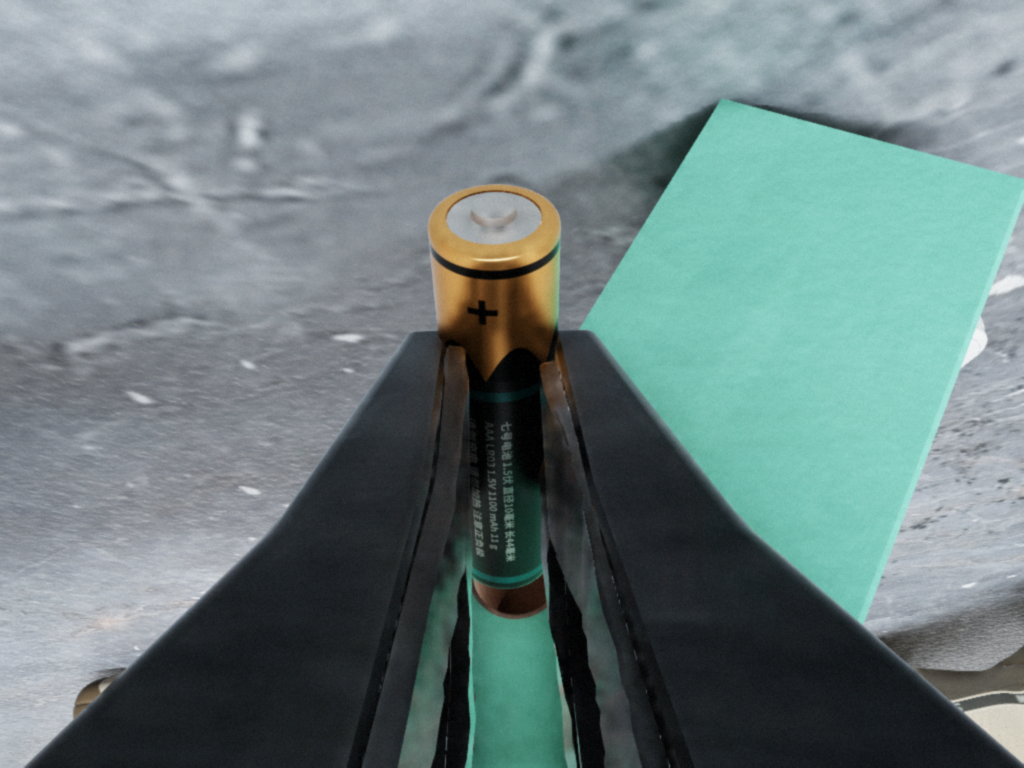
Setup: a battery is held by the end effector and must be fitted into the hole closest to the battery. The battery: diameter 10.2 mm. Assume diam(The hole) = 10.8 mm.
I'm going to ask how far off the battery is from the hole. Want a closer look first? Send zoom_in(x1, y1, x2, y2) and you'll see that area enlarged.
zoom_in(340, 290, 750, 700)
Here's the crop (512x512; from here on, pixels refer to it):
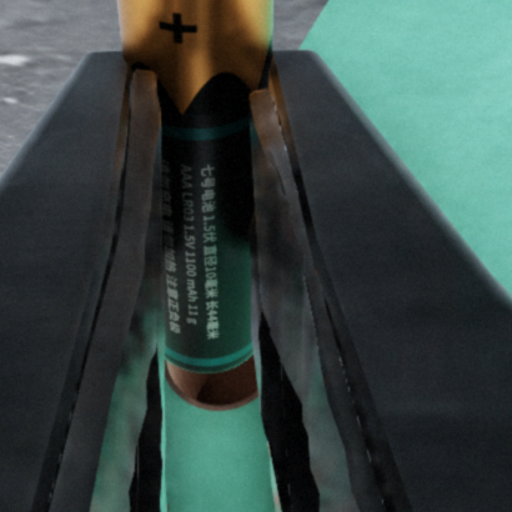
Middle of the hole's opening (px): (220, 350)
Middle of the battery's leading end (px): (207, 328)
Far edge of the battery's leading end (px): (189, 284)
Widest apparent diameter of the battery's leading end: 116 px
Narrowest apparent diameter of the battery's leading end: 95 px
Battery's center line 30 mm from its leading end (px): (198, 74)
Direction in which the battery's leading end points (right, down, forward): [0.02, 0.72, 0.69]
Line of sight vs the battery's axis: 35°
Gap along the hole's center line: 11.1 mm
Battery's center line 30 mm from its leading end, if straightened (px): (146, 164)
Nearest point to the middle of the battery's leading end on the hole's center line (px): (205, 307)
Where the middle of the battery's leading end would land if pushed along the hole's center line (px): (222, 369)

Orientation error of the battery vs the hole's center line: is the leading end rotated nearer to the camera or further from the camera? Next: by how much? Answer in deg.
Nearer, 12°

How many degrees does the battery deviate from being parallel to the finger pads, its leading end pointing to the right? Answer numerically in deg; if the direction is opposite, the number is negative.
+1

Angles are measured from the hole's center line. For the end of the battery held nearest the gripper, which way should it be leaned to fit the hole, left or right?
left

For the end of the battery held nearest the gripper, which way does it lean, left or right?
right

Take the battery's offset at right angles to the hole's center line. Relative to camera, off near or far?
Near

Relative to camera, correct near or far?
Far
